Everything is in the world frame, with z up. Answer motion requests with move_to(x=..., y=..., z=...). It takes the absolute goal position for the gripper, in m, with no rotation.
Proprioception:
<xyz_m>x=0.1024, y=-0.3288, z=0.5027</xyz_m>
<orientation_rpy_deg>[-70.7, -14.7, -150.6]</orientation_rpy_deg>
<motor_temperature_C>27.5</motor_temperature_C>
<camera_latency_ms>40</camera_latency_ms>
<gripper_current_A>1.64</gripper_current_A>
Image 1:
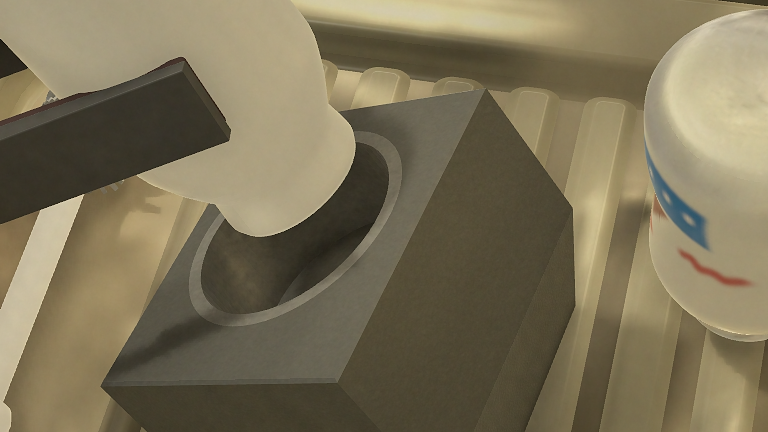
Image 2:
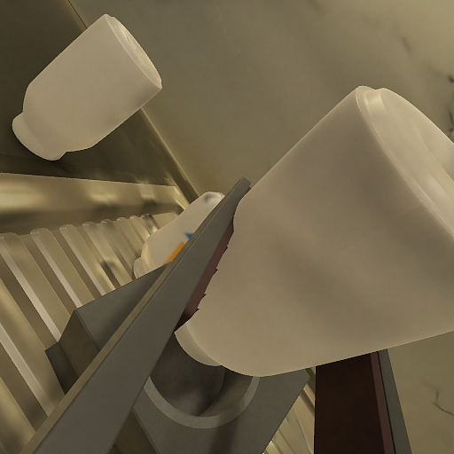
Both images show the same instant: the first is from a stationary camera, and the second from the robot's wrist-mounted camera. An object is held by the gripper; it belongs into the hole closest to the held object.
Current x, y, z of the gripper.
x=0.1024, y=-0.3288, z=0.5027

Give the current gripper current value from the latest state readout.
1.64 A
